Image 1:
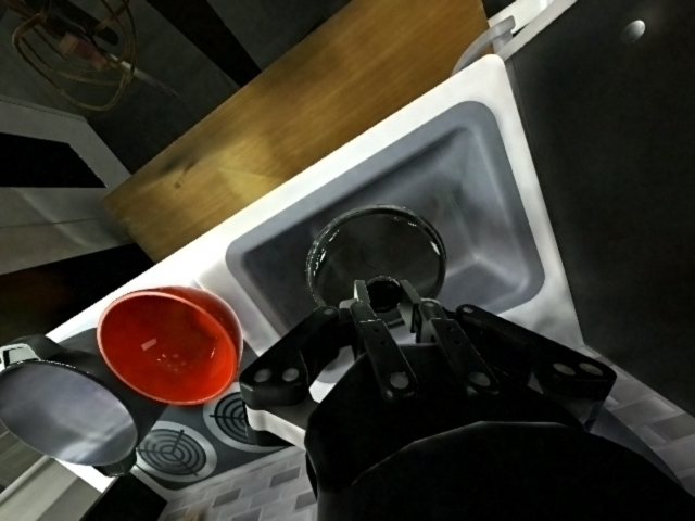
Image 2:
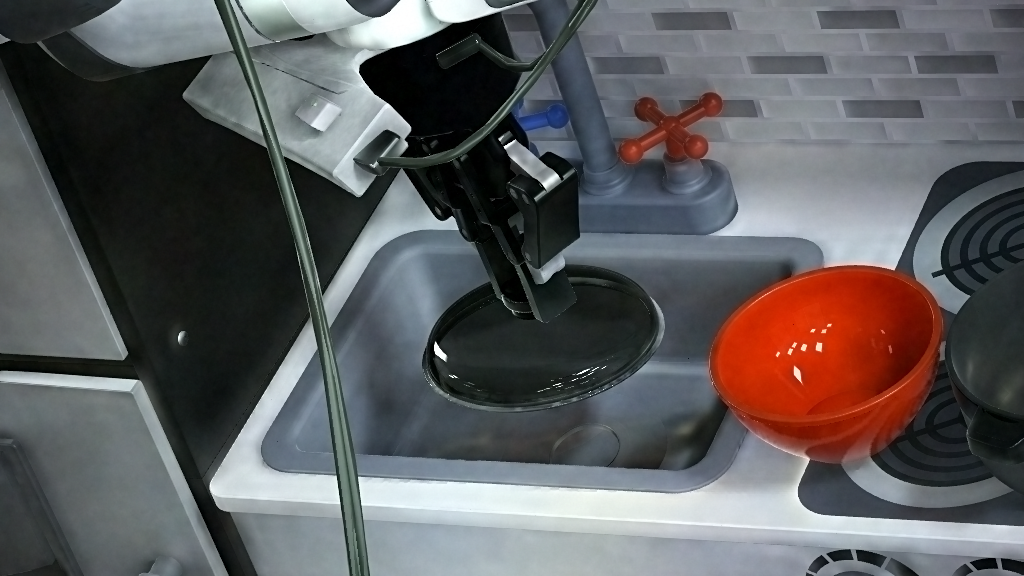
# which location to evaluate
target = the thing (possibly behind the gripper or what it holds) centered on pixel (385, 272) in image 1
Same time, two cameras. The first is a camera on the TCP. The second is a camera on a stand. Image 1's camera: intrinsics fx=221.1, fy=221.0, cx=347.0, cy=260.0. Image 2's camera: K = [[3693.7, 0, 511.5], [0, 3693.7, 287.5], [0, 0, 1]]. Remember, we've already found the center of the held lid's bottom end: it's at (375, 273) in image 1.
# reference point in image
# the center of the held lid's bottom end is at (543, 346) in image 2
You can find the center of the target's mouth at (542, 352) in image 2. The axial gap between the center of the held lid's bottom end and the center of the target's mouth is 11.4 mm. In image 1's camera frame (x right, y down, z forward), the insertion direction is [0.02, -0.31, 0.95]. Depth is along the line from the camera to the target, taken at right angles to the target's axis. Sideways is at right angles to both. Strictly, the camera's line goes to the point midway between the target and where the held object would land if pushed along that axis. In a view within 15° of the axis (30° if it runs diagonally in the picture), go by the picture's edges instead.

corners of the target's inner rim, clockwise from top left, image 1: (237, 257), (473, 118), (531, 287), (326, 376)
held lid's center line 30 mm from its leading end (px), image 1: (381, 293)
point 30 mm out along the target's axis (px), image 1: (391, 286)
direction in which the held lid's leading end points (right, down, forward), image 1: [-0.02, -0.44, 0.90]
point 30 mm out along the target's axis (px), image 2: (525, 306)
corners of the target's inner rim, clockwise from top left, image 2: (403, 245), (801, 254), (698, 471), (282, 450)
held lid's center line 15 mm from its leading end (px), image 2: (537, 320)
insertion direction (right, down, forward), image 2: [0.28, 0.76, 0.59]
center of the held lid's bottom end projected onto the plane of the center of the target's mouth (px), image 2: (549, 363)
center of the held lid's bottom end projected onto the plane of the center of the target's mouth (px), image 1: (374, 269)
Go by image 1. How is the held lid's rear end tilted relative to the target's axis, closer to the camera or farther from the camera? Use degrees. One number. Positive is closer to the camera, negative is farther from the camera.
-8.6
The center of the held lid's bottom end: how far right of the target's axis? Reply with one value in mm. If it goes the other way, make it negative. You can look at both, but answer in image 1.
-9
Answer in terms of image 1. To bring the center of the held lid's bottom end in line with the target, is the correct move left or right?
right
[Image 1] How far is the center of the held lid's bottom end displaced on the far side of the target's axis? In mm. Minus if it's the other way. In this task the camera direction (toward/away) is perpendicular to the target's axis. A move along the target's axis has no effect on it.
-7
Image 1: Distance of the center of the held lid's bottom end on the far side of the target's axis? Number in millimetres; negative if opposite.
-7
